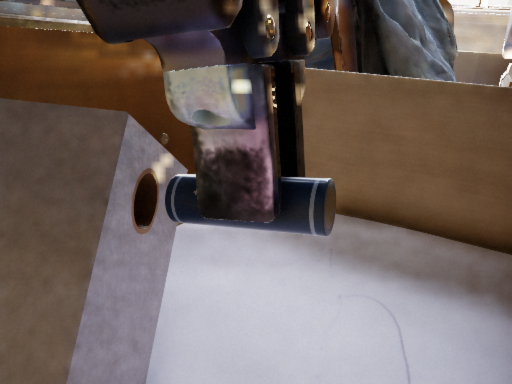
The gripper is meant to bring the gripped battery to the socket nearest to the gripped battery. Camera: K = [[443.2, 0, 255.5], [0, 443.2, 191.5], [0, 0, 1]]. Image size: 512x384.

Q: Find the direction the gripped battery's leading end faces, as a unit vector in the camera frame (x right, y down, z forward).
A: [-0.91, -0.05, 0.42]
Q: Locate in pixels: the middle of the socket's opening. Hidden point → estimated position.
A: [146, 201]
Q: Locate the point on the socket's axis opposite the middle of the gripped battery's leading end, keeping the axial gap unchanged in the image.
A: [174, 205]
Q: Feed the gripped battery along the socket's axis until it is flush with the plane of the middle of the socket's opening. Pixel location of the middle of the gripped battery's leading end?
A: [146, 194]
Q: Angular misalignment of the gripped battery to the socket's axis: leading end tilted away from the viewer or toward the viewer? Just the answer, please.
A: Away
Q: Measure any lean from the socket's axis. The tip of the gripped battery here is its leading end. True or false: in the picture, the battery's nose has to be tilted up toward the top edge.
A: True
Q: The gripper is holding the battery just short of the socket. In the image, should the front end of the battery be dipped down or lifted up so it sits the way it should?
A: up
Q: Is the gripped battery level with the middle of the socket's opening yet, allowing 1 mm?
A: No
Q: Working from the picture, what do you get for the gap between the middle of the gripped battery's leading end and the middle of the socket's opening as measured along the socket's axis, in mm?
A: 9 mm
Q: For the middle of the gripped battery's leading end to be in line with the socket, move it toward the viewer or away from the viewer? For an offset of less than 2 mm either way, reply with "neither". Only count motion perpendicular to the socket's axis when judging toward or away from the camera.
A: neither
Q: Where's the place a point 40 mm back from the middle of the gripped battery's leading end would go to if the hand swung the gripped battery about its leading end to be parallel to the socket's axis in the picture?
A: [307, 216]
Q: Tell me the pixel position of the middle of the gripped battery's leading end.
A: [175, 198]
